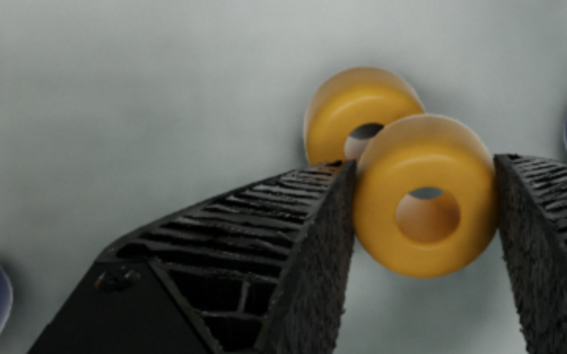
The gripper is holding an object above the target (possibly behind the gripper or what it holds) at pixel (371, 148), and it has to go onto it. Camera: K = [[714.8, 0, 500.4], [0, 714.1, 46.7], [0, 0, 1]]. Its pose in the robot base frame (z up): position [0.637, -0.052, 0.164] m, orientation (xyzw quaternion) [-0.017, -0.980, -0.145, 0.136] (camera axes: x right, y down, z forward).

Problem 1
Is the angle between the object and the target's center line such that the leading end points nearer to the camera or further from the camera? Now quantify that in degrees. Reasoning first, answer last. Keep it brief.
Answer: If it were straight, the object would be seen about 28° from end-on
It's seen about 25° from end-on
Its rear end leans 28 - 25 = 3° nearer to the camera, so its leading end points further from the camera
Answer: further, 3 deg
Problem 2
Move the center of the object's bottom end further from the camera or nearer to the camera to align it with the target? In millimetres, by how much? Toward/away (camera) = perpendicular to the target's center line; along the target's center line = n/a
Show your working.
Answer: Leading end at (425, 172), target at (371, 148)
Gap along the axis ≈ 11.7 mm
Pushed straight on, it lands at (416, 149)
Its miss has a component of 15.0 px further from the camera
Scale that way ≈ 4.13 px/mm
Offset = 15.0 / 4.13 = 3.6 mm
Answer: nearer, 3.6 mm
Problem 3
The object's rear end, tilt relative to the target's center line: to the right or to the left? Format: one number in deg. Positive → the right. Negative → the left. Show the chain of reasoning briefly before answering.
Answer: Leading end at (425, 172)
10 mm back along its center line: (426, 194)
If it were straight, that would be at (434, 195)
The difference has a component of 7.7 px to the left
At about 5.24 px/mm, that's 7.7 / 5.24 = 1.5 mm
Its rear end leans asin(1.5 / 10) = 9° that way, so its leading end points to the right
Answer: -9
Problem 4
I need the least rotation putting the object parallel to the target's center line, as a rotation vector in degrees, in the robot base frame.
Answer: [-2, -9, 0]
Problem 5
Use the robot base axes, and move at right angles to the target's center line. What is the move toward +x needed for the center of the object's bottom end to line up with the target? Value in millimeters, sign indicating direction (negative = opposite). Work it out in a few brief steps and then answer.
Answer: Move to the right ≈ -9.2 mm, along [-0.97, -0.25, 0.00]
Move further from the camera ≈ -3.6 mm, along [-0.25, 0.97, 0.00]
x: -9.2 × -0.97 + -3.6 × -0.25 = 9.8 mm
Answer: +9.8
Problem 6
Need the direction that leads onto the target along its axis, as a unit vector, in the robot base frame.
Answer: [0.00, 0.00, -1.00]
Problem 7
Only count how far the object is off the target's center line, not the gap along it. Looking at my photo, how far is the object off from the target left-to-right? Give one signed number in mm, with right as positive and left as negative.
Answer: +9.2 mm
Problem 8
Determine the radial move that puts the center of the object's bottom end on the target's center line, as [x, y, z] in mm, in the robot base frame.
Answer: [9.8, -1.3, 0.0]
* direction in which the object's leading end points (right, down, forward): [-0.12, -0.26, 0.96]
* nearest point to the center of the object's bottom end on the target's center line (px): (377, 172)
